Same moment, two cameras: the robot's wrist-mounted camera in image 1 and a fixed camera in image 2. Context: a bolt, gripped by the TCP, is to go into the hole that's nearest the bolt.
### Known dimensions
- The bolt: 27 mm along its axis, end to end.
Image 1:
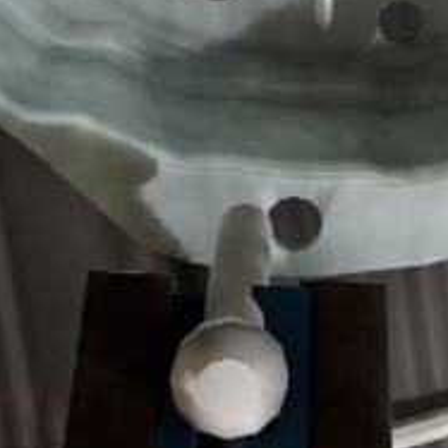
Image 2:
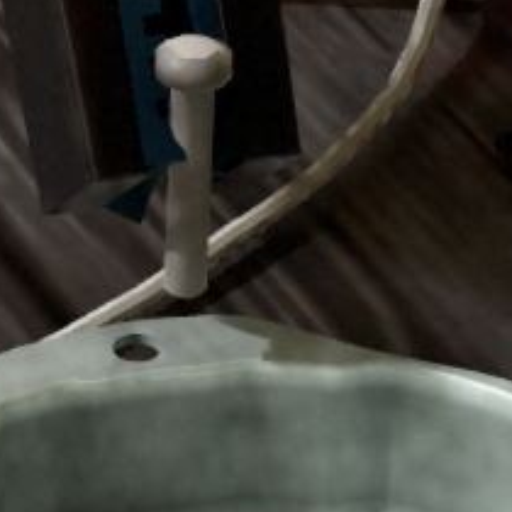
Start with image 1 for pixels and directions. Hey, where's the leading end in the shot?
[245, 226]

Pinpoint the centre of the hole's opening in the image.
[293, 224]

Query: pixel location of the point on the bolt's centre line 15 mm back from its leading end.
[236, 307]

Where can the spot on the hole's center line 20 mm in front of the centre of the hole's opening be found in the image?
[293, 330]

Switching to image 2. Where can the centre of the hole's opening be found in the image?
[137, 347]

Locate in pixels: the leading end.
[185, 289]

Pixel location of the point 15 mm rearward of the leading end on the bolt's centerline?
[190, 159]

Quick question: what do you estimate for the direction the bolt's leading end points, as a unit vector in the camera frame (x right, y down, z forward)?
[0.00, 0.81, 0.58]

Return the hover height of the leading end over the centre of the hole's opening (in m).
0.0082

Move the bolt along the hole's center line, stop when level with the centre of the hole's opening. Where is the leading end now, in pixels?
[183, 359]

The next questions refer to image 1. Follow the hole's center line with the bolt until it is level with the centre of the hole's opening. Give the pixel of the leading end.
[247, 188]

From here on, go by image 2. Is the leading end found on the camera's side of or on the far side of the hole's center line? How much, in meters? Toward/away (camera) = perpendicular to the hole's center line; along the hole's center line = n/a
0.0017 m to the camera's side

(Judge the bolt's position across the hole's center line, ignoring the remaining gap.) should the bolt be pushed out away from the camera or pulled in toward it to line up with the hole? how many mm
pushed out away from the camera, 1.7 mm

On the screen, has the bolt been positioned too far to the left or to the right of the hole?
It has been positioned too far to the right.

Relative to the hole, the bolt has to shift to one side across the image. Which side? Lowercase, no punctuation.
left

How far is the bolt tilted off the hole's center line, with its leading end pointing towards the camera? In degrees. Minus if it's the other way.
0

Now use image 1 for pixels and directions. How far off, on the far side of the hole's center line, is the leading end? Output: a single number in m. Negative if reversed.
-0.0029

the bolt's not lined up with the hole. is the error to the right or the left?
to the left
